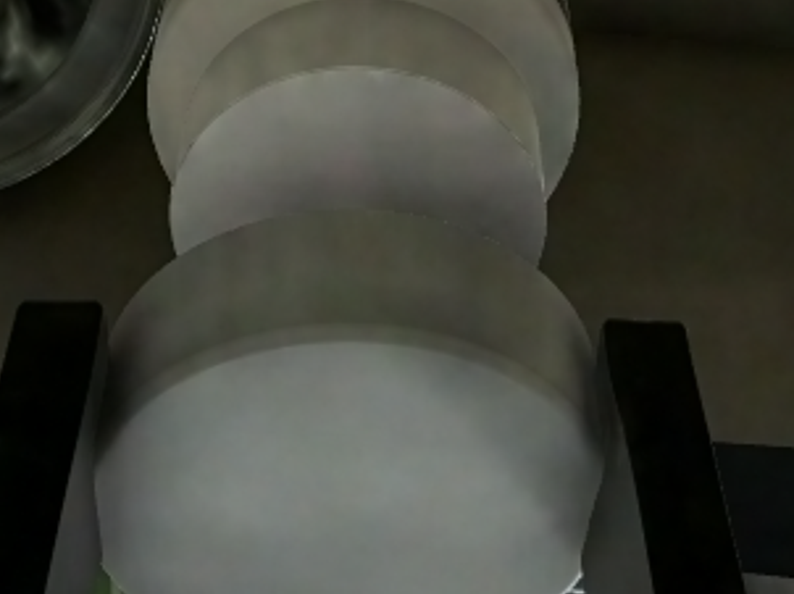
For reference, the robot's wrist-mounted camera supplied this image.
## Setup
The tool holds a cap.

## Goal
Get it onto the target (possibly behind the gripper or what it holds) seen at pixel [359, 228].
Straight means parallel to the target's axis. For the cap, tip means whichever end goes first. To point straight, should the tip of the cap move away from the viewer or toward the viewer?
away
